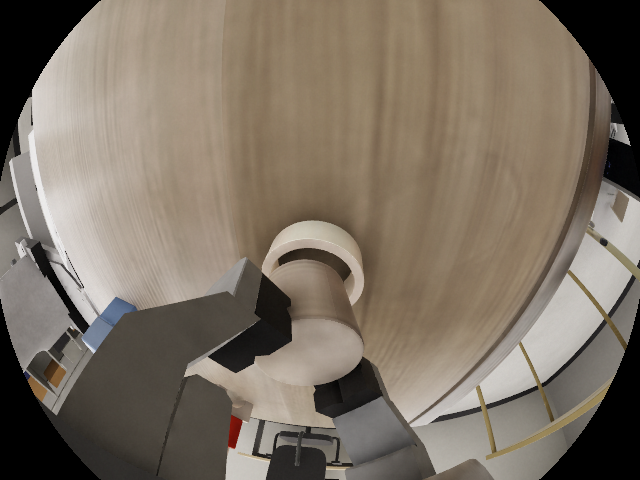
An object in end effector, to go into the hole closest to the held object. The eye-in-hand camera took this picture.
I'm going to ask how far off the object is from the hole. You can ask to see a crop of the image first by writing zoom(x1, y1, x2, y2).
zoom(210, 190, 410, 390)
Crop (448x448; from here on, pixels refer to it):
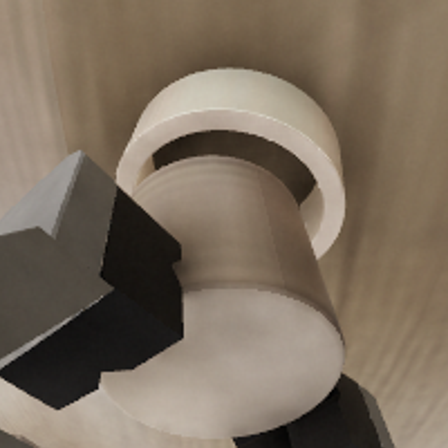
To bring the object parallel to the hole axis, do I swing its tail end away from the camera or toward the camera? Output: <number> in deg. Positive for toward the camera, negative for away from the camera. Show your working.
Leading end at (211, 234)
20 mm back along its center line: (217, 324)
If it were straight, that would be at (191, 337)
The difference has a component of 14.1 px toward the camera
At about 4.17 px/mm, that's 14.1 / 4.17 = 3.4 mm
Its tail end leans asin(3.4 / 20) = 10° that way, so its leading end points away from the camera
=> -10
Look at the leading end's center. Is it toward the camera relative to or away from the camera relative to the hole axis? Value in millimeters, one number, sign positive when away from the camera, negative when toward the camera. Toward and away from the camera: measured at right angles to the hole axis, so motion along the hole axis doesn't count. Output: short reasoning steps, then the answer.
Leading end at (211, 234), hole at (226, 210)
Gap along the axis ≈ 7.2 mm
Pushed straight in, it lands at (216, 205)
Its miss has a component of 3.5 px toward the camera
Scale that way ≈ 4.32 px/mm
Offset = 3.5 / 4.32 = 0.8 mm
=> -0.8
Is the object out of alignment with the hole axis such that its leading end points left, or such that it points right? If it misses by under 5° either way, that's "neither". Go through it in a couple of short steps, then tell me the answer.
Leading end at (211, 234)
20 mm back along its center line: (217, 324)
If it were straight, that would be at (191, 337)
The difference has a component of 23.7 px right
At about 7.74 px/mm, that's 23.7 / 7.74 = 3.1 mm
Its tail end leans asin(3.1 / 20) = 9° that way, so its leading end points left
=> Left
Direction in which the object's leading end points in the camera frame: [-0.10, -0.38, 0.92]
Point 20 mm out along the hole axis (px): (211, 302)
